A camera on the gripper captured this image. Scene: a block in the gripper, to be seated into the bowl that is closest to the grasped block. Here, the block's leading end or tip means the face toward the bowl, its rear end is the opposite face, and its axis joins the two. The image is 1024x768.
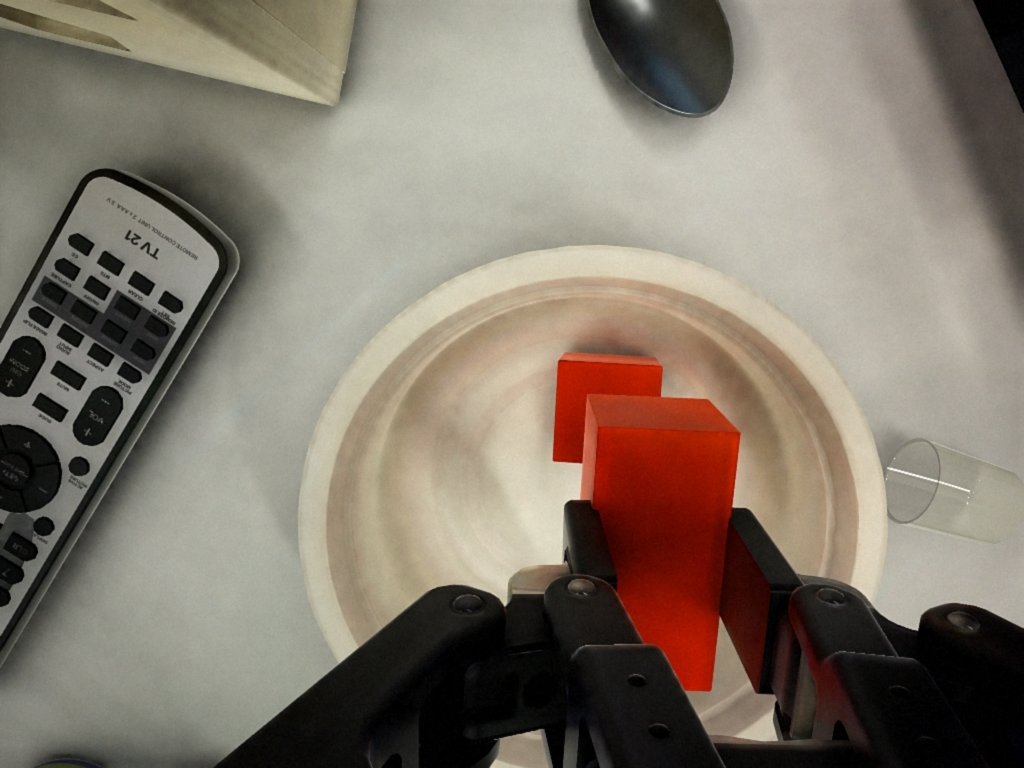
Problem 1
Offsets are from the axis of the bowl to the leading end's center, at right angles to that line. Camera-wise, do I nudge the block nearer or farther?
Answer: farther

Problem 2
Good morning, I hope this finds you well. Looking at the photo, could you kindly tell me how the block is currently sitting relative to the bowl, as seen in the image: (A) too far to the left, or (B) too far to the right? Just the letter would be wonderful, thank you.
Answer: B
